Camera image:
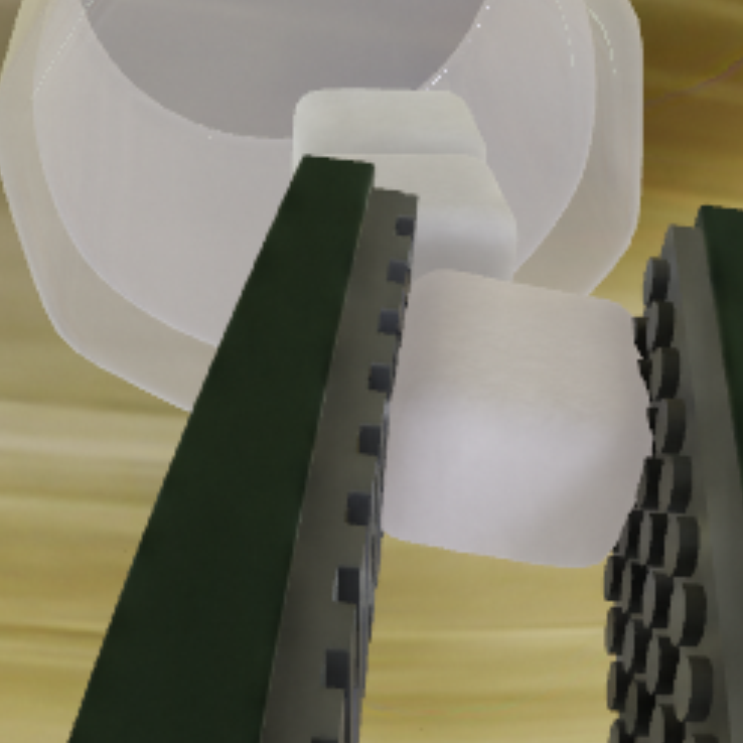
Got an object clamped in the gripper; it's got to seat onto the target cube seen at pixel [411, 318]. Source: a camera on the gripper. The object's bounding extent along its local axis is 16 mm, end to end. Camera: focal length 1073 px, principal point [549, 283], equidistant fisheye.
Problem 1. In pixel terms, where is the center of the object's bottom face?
[511, 343]
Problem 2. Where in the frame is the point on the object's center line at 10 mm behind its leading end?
[509, 435]
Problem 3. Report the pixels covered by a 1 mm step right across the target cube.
13.5
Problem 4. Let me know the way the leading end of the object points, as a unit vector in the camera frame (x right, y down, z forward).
[-0.02, -0.55, 0.84]
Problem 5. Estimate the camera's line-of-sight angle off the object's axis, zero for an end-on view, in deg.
36
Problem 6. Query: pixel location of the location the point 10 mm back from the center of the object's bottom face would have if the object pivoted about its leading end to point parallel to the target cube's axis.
[548, 433]
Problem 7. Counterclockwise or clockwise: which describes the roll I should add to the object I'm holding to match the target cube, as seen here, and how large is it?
Counterclockwise, 5°.
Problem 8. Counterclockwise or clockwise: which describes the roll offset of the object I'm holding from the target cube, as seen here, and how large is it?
Clockwise, 5°.
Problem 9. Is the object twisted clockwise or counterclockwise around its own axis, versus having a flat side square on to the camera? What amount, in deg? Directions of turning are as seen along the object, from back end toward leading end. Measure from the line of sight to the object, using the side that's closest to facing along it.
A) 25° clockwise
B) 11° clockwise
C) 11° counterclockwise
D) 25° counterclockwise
B
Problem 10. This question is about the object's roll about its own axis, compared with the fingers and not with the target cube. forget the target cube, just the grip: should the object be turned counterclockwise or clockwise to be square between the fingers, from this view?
counterclockwise
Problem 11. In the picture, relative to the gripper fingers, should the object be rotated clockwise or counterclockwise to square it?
It should be rotated counterclockwise.
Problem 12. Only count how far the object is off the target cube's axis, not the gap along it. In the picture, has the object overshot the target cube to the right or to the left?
It has overshot to the right.
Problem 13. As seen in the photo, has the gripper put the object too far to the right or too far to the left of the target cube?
It has put it too far to the right.
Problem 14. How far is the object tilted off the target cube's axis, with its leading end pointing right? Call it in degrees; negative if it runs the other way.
14
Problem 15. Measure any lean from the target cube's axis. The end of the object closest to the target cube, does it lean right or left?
It leans right.
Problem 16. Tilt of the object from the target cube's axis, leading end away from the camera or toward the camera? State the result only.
away
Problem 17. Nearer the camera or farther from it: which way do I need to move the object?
Nearer the camera.
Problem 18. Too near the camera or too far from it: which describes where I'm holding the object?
Too far from it.
